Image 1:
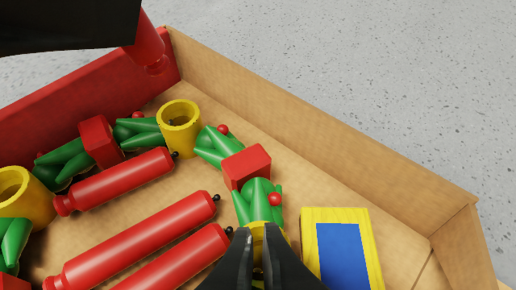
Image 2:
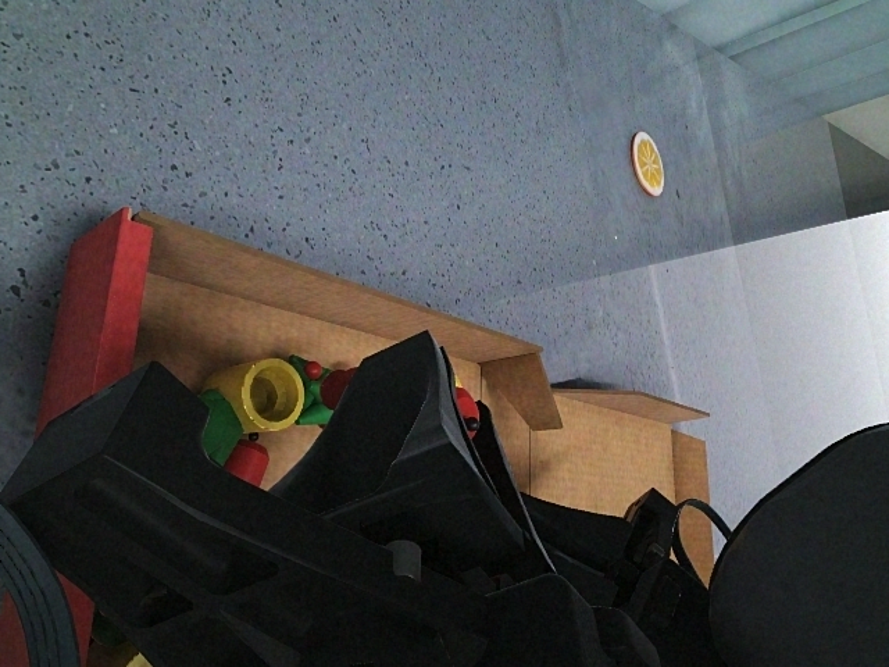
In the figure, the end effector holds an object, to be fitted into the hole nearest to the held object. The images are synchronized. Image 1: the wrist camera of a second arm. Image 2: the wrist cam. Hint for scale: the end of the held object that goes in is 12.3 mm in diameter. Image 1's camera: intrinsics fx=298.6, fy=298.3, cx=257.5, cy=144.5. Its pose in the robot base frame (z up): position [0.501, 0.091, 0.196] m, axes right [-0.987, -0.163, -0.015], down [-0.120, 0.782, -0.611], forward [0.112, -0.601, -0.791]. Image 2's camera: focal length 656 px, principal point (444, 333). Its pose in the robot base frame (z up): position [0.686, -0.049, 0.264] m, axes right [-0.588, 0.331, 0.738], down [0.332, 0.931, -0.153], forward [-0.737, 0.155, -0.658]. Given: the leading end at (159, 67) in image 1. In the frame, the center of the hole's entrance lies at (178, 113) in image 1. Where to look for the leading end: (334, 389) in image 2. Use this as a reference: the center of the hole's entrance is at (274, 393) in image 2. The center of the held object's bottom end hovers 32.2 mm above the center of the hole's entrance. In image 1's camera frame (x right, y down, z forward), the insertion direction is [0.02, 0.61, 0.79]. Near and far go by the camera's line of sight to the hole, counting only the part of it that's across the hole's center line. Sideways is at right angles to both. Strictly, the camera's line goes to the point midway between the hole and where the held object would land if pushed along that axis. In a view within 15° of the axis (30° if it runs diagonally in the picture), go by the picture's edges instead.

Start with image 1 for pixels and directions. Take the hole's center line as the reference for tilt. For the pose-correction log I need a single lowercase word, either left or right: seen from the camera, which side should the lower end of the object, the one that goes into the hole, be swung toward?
left
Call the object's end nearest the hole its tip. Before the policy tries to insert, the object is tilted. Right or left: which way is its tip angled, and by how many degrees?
Right, 13 degrees
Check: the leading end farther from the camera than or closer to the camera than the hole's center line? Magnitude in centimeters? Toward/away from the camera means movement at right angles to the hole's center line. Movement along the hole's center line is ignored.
0.05 cm closer
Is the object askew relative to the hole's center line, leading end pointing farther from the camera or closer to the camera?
Farther
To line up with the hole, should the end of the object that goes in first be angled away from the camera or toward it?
toward
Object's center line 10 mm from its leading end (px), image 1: (148, 52)
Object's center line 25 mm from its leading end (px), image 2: (388, 402)
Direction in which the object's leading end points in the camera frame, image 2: [-0.70, -0.09, 0.71]
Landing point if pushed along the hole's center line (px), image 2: (273, 398)
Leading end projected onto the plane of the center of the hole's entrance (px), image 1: (175, 115)
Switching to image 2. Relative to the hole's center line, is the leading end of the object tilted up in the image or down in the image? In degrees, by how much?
13° up
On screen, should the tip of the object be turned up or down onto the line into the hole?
down
